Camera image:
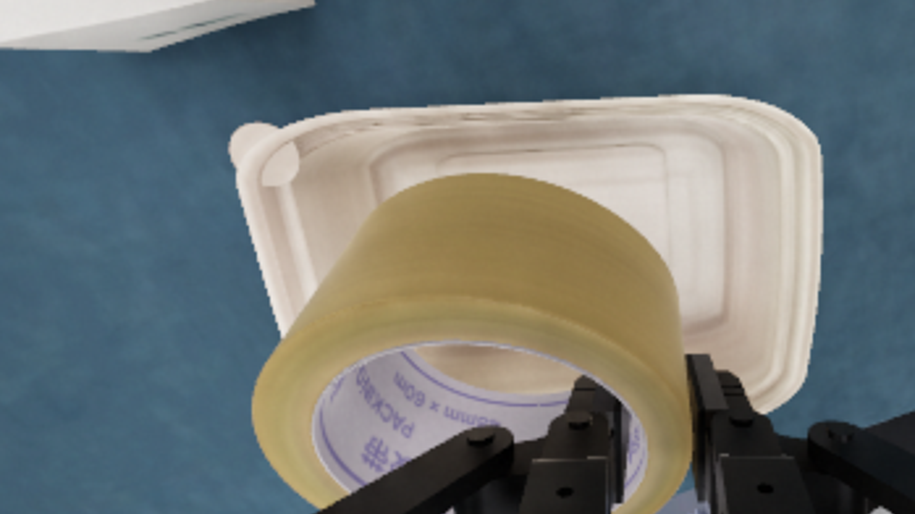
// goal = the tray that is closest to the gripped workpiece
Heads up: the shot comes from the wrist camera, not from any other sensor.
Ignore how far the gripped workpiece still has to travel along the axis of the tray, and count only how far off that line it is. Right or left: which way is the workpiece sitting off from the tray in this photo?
left
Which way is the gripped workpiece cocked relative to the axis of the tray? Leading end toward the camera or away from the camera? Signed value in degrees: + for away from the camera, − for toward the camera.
-15.5
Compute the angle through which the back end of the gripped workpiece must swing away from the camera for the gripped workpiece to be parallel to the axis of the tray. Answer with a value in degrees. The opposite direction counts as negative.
-15.5
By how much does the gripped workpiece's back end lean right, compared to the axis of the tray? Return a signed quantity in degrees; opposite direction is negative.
-1.8
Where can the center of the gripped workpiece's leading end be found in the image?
[516, 314]
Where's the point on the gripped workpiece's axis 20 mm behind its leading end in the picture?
[504, 363]
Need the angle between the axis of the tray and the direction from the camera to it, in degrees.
25.7
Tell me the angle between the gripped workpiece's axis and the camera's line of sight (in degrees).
43.7
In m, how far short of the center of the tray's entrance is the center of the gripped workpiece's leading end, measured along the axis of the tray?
0.0200 m
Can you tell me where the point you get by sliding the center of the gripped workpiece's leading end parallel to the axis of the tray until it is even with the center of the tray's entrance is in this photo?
[523, 287]
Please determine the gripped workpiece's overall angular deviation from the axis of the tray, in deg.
15.6
